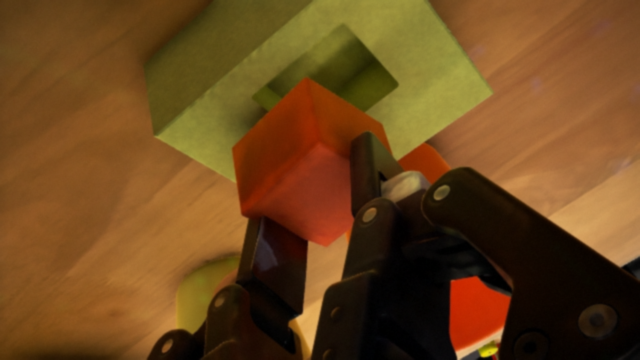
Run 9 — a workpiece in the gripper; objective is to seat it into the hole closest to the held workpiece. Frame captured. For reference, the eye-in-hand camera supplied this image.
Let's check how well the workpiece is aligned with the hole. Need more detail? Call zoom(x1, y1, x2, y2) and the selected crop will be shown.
zoom(160, 0, 520, 360)
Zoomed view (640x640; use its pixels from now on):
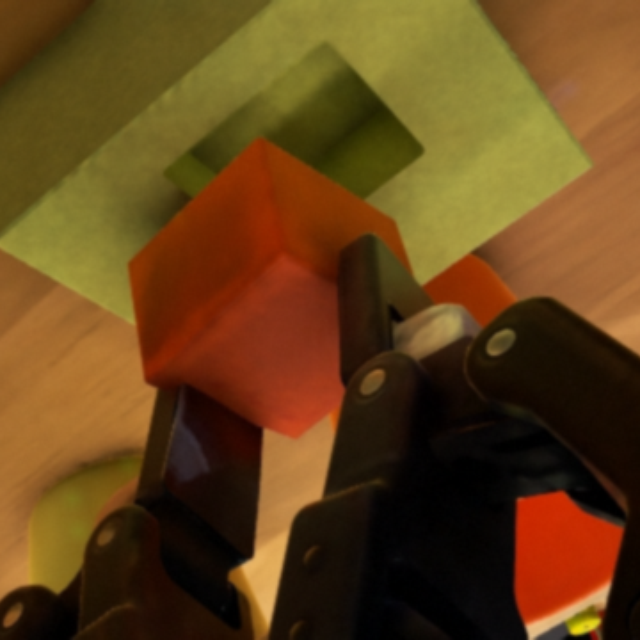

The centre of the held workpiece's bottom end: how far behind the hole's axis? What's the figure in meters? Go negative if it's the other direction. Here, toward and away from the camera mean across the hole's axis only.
+0.0056

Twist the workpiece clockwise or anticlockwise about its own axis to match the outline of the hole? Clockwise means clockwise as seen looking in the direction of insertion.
Clockwise

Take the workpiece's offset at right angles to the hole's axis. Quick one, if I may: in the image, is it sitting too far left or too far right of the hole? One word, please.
left

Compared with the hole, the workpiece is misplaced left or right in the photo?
Left

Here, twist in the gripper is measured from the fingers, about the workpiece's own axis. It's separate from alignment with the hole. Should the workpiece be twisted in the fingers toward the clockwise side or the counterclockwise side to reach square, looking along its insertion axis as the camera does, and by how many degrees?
the clockwise side, 10 degrees

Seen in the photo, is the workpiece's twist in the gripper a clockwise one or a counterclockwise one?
It's a counterclockwise twist.

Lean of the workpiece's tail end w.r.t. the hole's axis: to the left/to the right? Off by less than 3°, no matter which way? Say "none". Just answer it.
Left

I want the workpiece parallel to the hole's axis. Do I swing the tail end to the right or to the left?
Right

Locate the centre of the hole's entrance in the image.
(300, 161)

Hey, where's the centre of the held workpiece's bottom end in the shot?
(263, 240)

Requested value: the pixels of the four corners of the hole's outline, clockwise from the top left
(158, 173), (324, 37), (430, 150), (279, 263)

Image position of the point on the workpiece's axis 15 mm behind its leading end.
(277, 301)

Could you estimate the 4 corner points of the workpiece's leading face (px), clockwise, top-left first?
(123, 262), (258, 132), (400, 218), (267, 327)

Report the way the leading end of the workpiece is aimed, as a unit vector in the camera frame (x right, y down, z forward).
[-0.18, -0.77, 0.62]

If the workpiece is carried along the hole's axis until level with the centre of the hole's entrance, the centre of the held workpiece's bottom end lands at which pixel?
(250, 205)
